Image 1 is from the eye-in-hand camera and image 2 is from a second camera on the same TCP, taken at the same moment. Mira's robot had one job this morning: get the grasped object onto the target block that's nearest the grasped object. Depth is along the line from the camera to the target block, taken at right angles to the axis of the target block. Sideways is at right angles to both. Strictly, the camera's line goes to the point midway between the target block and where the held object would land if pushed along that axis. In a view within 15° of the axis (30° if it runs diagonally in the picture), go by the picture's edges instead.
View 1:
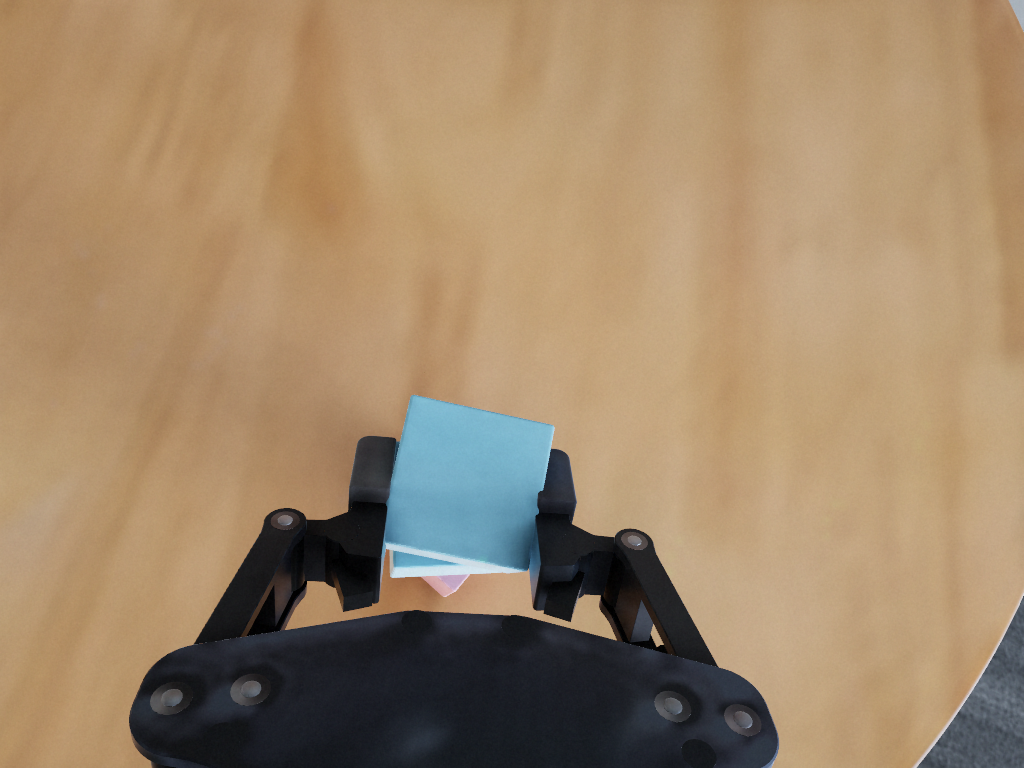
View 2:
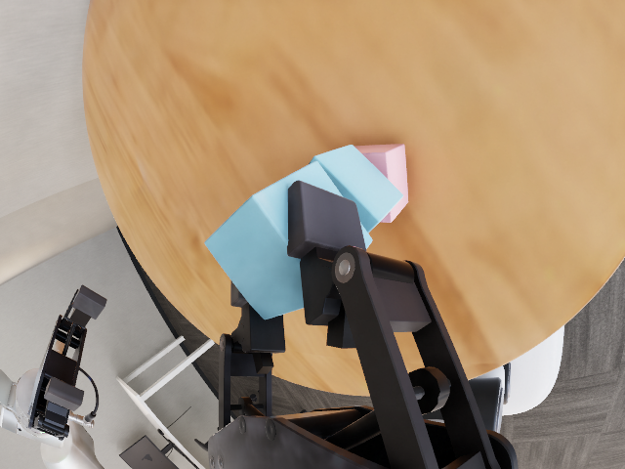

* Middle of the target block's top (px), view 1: [456, 501]
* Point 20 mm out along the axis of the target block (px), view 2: [287, 239]
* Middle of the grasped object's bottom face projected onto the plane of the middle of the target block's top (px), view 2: [320, 215]
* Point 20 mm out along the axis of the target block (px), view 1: [466, 486]
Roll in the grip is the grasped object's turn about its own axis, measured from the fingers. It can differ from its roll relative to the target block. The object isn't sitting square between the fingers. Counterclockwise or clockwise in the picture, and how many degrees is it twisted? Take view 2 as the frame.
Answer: Clockwise, 8°
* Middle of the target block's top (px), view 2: [321, 216]
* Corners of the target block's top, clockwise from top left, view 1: [391, 440], [515, 437], [522, 563], [393, 569]
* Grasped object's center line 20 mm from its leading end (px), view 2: [279, 250]
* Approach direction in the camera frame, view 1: [-0.17, 0.29, 0.94]
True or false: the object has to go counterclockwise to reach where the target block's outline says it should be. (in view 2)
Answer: True.
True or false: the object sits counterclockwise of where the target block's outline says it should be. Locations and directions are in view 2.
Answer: False.
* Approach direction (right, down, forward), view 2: [0.52, -0.38, 0.76]
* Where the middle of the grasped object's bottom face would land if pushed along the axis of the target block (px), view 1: [456, 499]
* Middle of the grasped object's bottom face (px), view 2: [314, 220]
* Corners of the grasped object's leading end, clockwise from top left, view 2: [263, 204], [317, 159], [373, 240], [311, 269]
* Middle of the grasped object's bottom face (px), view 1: [459, 496]
